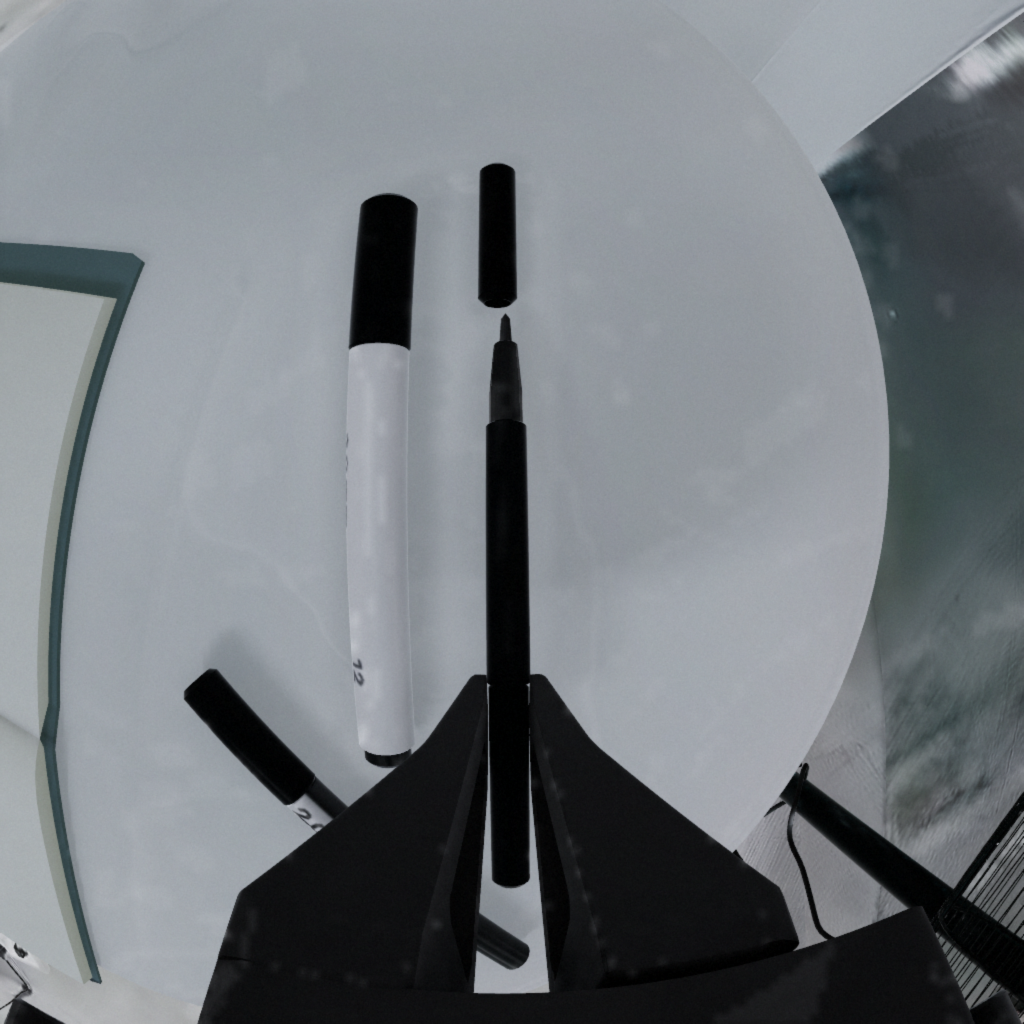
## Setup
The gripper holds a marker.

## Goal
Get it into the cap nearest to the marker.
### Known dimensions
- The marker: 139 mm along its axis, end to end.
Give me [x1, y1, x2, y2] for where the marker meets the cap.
[400, 230, 580, 410]
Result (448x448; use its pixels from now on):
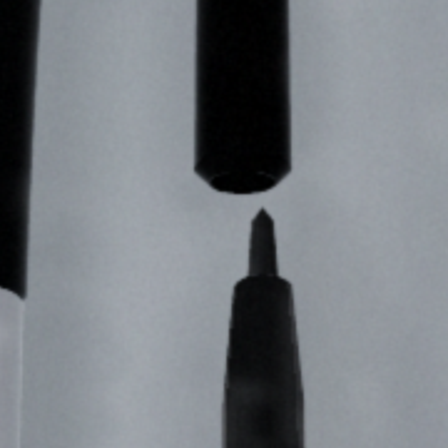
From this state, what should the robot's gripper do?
Swing the marker's tail end 14 degrees to the far side, pivoting on its leading end. Move the marker 2.0 mm left. Then guide it straight in.
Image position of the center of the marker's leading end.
[262, 206]
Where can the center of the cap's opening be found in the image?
[242, 182]
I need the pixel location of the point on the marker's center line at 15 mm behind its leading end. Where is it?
[263, 332]
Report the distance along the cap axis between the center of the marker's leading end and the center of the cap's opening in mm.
3.0 mm
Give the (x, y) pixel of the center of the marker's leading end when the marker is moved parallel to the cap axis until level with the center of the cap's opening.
[262, 180]
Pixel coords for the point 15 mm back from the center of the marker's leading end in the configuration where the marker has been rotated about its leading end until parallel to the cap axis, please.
[263, 345]
